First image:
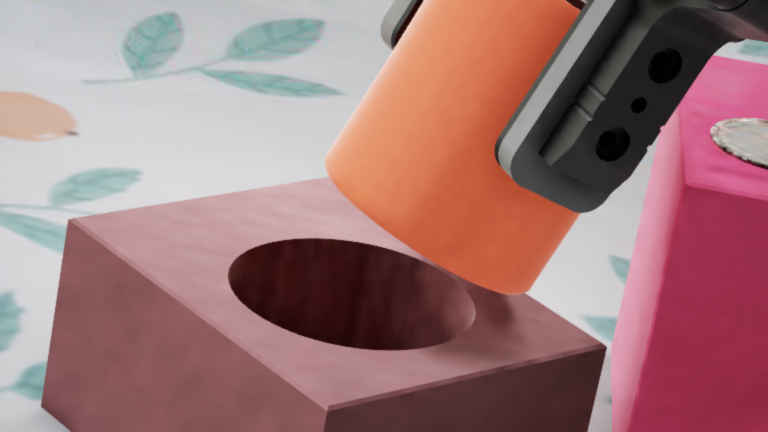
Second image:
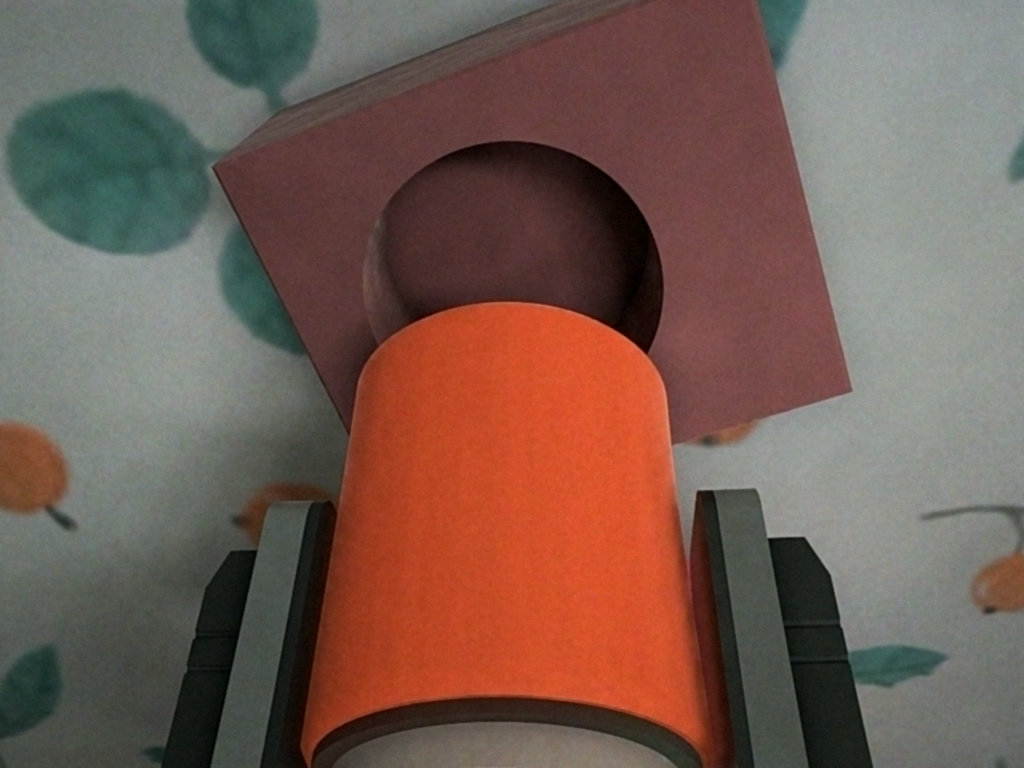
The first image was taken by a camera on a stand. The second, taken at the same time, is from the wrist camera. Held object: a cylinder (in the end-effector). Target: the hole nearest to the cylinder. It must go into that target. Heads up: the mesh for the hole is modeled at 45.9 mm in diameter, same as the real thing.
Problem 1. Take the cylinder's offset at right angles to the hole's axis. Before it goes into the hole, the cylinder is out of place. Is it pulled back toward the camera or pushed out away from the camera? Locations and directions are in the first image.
Pushed out

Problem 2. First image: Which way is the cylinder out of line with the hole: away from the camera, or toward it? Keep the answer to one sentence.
It is out of line away from the camera.

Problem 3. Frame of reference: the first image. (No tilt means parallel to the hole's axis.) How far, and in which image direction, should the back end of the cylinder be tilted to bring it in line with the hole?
22° to the left

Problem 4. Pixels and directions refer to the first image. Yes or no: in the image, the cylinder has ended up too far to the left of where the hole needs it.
No

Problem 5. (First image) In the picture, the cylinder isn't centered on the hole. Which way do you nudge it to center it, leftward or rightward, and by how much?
Leftward, 10.6 mm

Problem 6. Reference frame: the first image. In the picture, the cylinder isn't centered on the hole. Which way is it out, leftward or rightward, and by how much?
Rightward, 10.6 mm

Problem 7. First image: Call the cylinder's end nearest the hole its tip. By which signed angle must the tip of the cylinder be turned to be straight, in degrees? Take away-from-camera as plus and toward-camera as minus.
+11°

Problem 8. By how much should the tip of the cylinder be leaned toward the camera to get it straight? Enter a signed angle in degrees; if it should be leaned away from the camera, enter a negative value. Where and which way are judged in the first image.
-11°

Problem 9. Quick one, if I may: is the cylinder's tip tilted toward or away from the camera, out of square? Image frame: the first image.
Toward
